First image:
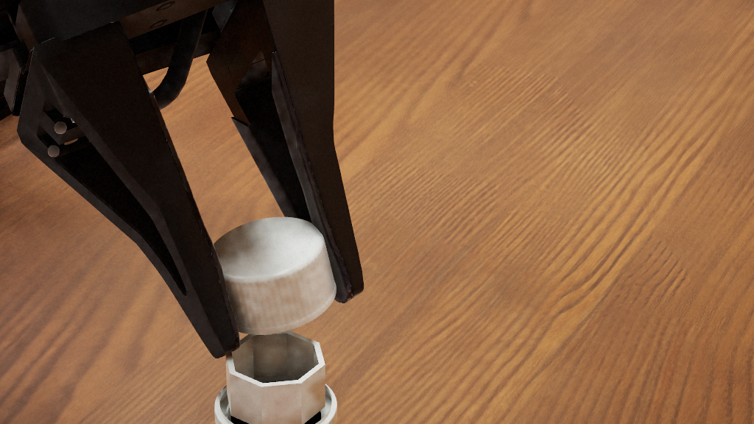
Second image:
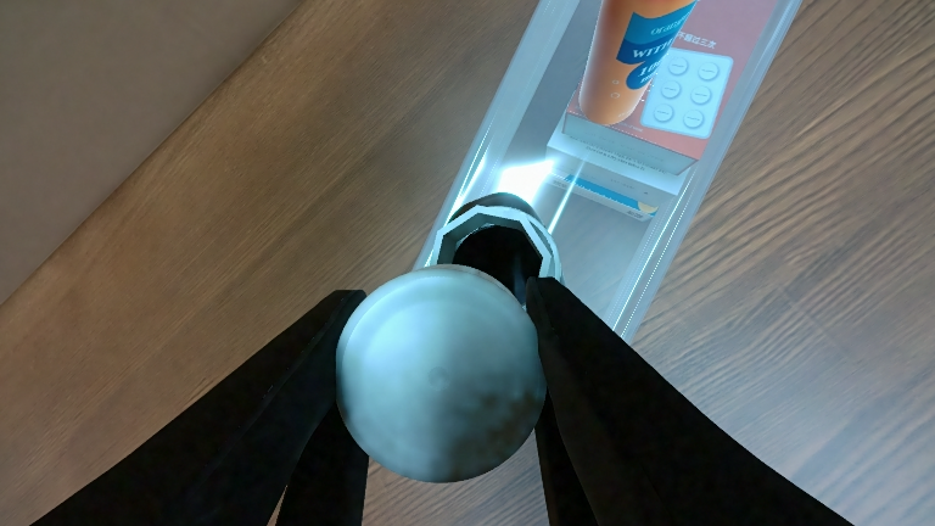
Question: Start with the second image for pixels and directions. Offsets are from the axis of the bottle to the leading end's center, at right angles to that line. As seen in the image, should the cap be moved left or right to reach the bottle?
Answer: Right
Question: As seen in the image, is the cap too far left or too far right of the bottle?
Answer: Too far left
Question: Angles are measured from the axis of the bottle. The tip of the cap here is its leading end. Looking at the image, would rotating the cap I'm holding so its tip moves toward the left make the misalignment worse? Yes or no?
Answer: Yes
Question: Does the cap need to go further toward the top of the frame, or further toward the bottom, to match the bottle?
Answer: Further toward the top
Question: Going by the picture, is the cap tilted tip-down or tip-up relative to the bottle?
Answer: tip-up
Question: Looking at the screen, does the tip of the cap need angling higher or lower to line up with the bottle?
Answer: Lower
